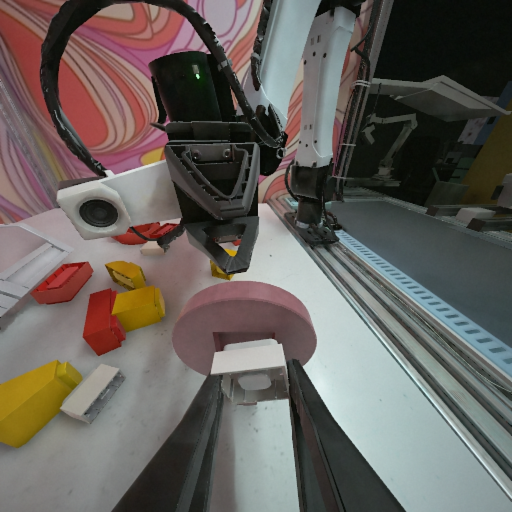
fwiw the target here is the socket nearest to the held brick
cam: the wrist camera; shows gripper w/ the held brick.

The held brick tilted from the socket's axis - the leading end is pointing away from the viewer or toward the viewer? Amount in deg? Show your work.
If it were straight, the held brick would be seen about 61° from end-on
It's seen about 61° from end-on
Its rear end leans 61 - 61 = 0°
Final answer: 0°
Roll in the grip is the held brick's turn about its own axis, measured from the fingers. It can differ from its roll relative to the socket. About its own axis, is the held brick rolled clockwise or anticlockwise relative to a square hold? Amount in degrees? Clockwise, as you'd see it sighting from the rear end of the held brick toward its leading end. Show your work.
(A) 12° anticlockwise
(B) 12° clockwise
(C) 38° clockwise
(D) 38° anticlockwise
Across its leading end, its midline runs from (229, 359) to (280, 353)
Square in the fingers, that would run from (228, 356) to (280, 356)
So it's rolled about 12° anticlockwise
Final answer: A
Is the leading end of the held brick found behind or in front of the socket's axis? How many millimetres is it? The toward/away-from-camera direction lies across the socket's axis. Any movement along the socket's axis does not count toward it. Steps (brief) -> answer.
Leading end at (254, 356), socket at (244, 350)
Gap along the axis ≈ 5.7 mm
Pushed straight in, it lands at (254, 345)
Its miss has a component of 4.6 px toward the viewer
Scale that way ≈ 1.02 px/mm
Offset = 4.6 / 1.02 = 4.5 mm
Final answer: 4.5 mm in front
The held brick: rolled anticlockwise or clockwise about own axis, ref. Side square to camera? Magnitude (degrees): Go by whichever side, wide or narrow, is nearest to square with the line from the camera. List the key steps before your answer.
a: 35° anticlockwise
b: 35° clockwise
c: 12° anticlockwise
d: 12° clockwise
Across its leading end, its midline runs from (229, 359) to (280, 353)
Square to the camera, that would run from (228, 356) to (280, 356)
So it's rolled about 12° anticlockwise
Final answer: c
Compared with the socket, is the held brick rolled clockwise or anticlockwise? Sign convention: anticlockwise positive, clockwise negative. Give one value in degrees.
+12
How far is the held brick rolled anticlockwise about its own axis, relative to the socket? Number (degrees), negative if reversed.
+12
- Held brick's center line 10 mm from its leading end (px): (254, 377)
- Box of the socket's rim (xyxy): [212, 332, 275, 365]
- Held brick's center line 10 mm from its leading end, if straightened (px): (254, 377)
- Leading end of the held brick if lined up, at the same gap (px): (244, 360)
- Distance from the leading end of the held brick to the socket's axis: 7.1 mm
